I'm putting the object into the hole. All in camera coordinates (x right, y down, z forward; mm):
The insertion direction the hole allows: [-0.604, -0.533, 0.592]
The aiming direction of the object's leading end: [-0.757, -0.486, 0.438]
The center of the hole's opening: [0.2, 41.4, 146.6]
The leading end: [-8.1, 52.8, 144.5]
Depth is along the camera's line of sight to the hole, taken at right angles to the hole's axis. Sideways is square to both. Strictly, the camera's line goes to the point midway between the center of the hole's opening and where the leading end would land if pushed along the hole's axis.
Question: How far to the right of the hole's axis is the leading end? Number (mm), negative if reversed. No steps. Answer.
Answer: -13.8

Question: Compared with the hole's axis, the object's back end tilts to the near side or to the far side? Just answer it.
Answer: Far side

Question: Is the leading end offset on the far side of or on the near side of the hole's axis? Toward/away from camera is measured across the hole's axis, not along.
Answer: Far side

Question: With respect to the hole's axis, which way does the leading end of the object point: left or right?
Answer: Left
